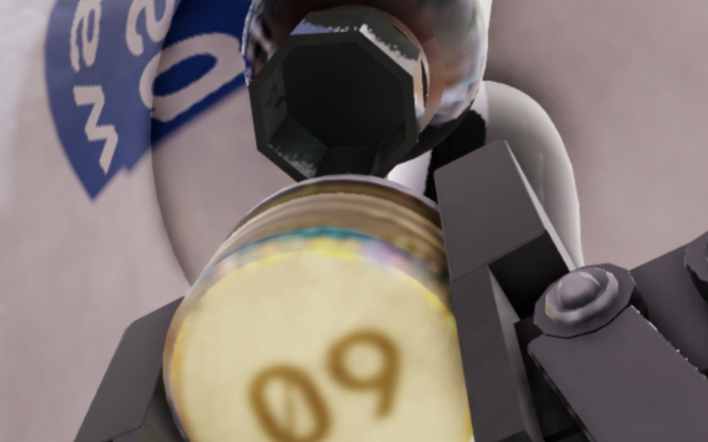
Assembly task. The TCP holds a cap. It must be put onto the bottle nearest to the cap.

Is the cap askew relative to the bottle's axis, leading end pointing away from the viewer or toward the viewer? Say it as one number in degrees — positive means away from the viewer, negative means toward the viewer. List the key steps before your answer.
Leading end at (349, 304)
10 mm back along its center line: (336, 349)
If it were straight, that would be at (333, 360)
The difference has a component of 11.1 px toward the viewer
At about 9.43 px/mm, that's 11.1 / 9.43 = 1.2 mm
Its tail end leans asin(1.2 / 10) = 7° that way, so its leading end points away from the viewer
Answer: 7

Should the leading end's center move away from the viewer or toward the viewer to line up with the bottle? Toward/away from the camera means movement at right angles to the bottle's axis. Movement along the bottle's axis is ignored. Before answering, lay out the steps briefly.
Leading end at (349, 304), bottle at (333, 114)
Gap along the axis ≈ 31.5 mm
Pushed straight on, it lands at (383, 183)
Its miss has a component of 46.6 px away from the viewer
Scale that way ≈ 7.17 px/mm
Offset = 46.6 / 7.17 = 6.5 mm
Answer: Toward

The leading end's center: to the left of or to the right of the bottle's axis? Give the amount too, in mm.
Right, 9.2 mm

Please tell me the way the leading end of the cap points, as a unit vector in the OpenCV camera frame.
[0.09, -0.28, 0.95]

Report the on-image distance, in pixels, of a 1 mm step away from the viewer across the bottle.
7.3

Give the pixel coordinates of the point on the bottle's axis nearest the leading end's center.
(281, 216)
